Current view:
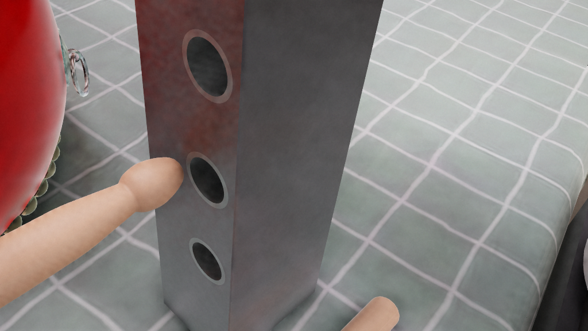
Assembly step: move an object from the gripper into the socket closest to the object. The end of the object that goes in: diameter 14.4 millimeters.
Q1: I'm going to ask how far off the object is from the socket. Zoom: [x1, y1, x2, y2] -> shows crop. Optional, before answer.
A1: [0, 70, 260, 330]
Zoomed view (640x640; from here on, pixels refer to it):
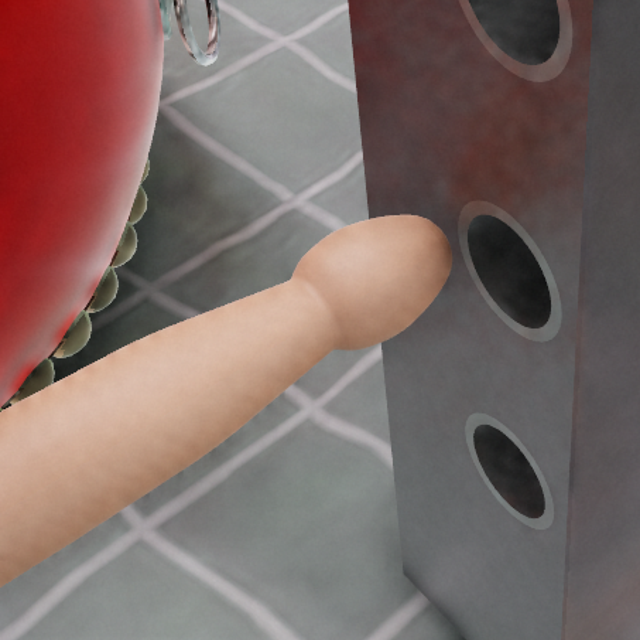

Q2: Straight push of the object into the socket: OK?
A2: Not yet. Shift the object 8 mm toward the bottom of the picture and 6 mm toward the viewer. Then guide it straight in.

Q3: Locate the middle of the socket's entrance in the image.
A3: (508, 272)

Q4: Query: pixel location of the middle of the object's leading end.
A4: (440, 239)

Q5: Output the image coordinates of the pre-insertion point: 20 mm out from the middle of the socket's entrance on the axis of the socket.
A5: (372, 353)

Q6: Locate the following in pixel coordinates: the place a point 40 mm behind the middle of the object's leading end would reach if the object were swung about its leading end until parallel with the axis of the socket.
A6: (140, 406)

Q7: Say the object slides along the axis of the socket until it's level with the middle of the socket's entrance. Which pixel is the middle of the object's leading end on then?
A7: (459, 229)

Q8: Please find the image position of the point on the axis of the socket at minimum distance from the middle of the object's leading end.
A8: (490, 283)
